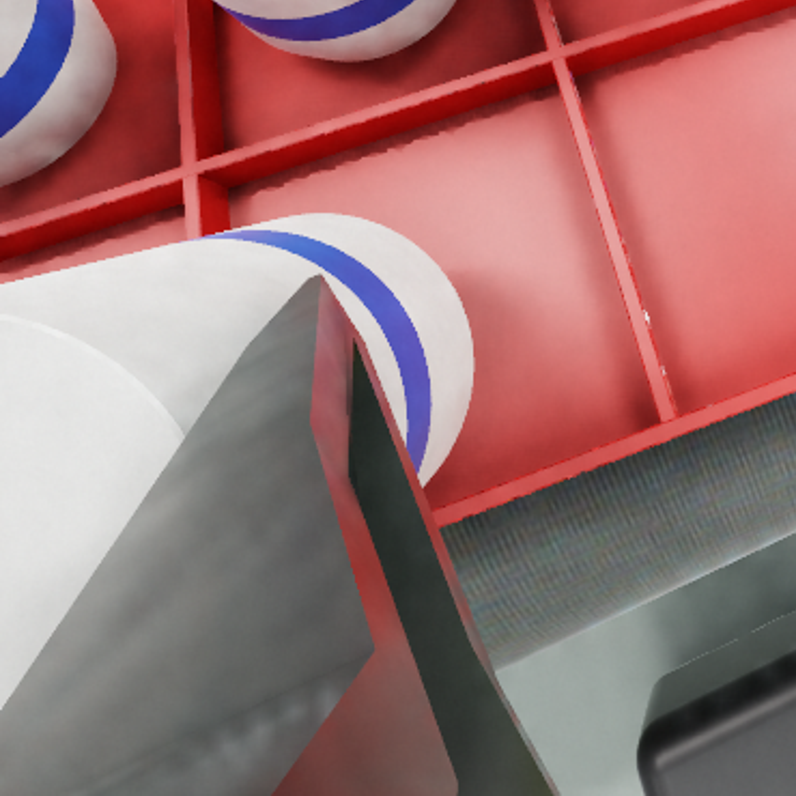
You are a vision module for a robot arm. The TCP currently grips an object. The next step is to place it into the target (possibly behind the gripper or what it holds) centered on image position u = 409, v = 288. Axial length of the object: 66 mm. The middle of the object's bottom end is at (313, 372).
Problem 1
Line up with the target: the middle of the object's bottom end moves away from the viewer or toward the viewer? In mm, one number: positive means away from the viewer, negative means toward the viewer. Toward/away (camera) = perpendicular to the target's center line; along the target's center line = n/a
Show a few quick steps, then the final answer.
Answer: Leading end at (313, 372), target at (409, 288)
Gap along the axis ≈ 11.9 mm
Pushed straight in, it lands at (347, 376)
Its miss has a component of 27.2 px away from the viewer
Scale that way ≈ 5.15 px/mm
Offset = 27.2 / 5.15 = 5.3 mm
Final answer: -5.3
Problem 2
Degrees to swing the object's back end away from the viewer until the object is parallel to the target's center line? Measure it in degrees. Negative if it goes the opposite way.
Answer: 11
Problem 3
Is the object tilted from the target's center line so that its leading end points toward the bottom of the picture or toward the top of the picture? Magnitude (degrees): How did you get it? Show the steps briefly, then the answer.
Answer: Leading end at (313, 372)
50 mm back along its center line: (75, 517)
If it were straight, that would be at (48, 346)
The difference has a component of 168.8 px toward the bottom of the picture
At about 12.53 px/mm, that's 168.8 / 12.53 = 13.5 mm
Its back end leans asin(13.5 / 50) = 16° that way, so its leading end points toward the top of the picture
Final answer: 16° up
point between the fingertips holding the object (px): (132, 407)
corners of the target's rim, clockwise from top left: (195, 173), (552, 60), (662, 424), (221, 591)
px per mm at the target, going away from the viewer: 5.1
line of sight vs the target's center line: 25°
